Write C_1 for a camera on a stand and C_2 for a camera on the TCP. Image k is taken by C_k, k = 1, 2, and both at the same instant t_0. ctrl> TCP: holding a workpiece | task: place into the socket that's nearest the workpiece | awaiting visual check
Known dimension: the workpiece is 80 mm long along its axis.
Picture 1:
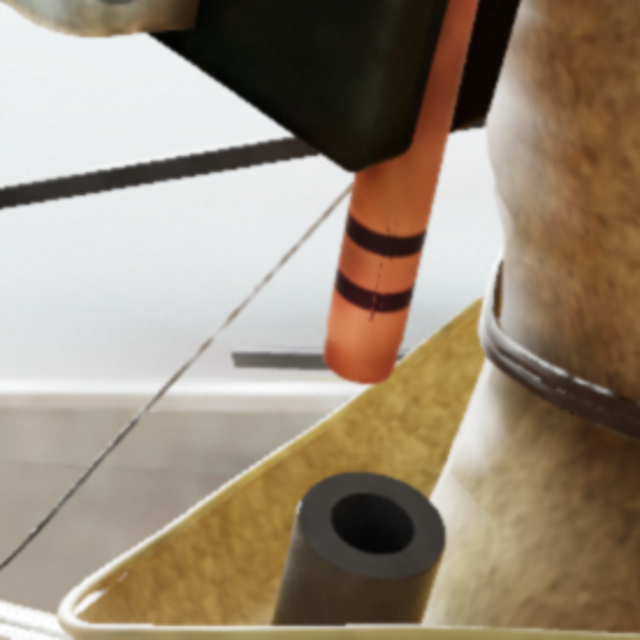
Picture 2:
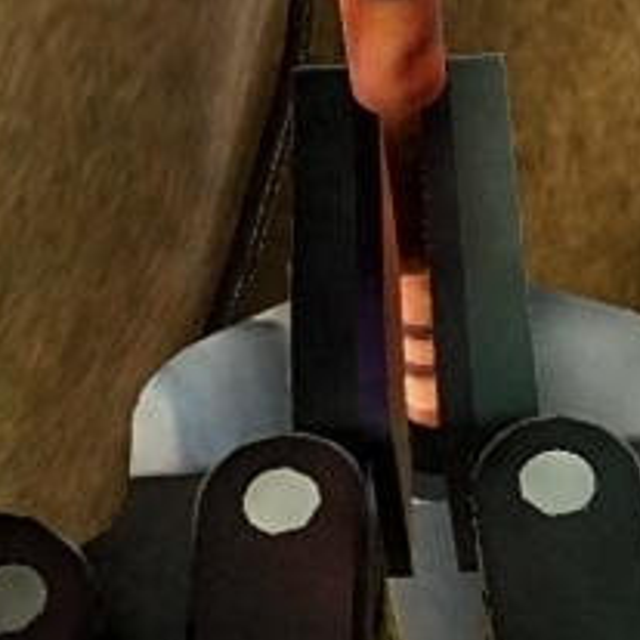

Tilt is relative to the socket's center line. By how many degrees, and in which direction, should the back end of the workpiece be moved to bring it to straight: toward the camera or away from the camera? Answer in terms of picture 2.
2°, away from the camera
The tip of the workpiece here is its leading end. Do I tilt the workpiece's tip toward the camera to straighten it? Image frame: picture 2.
Yes.
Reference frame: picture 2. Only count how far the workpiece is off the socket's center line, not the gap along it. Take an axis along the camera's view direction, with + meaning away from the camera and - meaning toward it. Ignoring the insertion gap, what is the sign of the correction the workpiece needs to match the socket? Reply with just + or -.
+
